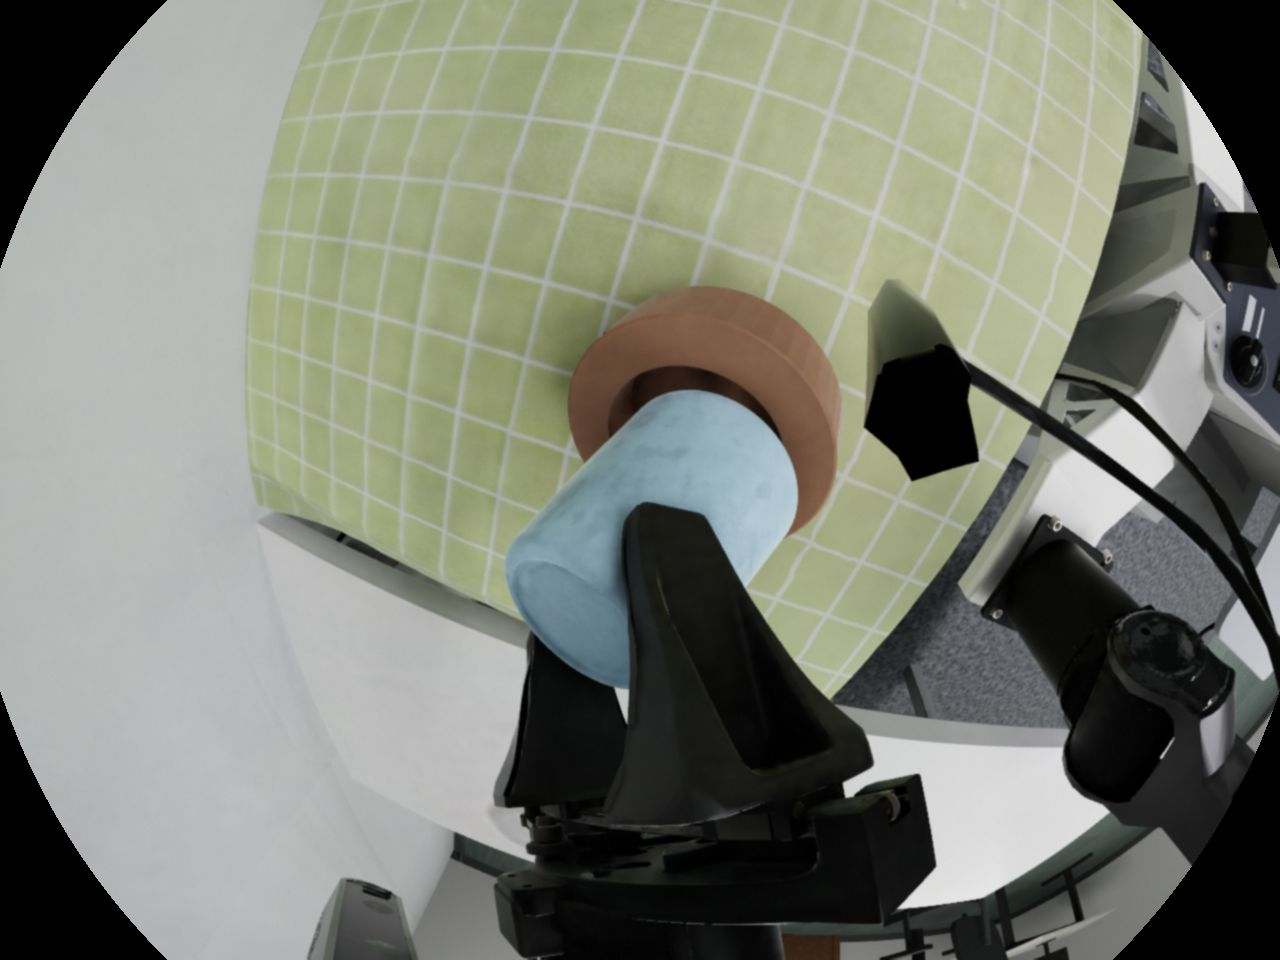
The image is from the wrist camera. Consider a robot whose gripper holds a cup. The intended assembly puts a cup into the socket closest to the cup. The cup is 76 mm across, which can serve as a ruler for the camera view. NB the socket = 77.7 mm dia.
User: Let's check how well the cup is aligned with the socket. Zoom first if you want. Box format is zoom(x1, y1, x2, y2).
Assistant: zoom(480, 270, 990, 780)
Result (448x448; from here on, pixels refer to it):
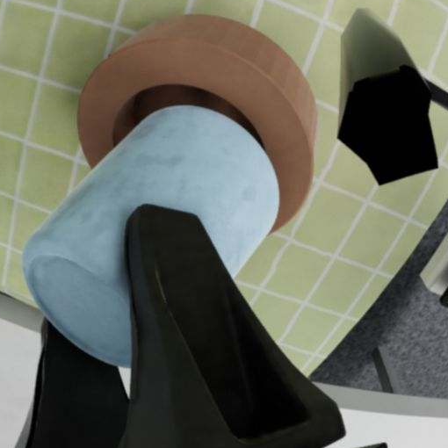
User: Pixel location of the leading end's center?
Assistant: [197, 185]
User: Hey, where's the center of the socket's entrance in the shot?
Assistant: [186, 158]
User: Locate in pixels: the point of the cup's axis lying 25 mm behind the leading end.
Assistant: [170, 215]
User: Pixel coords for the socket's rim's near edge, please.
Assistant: [216, 94]
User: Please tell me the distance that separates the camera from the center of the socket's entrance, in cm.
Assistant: 19.3 cm
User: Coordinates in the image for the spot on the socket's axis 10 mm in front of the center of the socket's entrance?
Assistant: [179, 171]
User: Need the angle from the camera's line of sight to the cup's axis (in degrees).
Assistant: 40
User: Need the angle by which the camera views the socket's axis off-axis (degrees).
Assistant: 42
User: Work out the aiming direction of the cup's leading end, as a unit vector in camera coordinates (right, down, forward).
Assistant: [0.53, -0.48, 0.70]
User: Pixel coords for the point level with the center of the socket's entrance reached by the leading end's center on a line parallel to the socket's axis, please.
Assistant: [206, 167]
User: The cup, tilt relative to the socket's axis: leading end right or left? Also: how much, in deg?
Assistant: 10 degrees right
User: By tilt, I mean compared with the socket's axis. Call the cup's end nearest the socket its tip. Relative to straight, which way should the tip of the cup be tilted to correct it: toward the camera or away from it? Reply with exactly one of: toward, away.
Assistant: toward
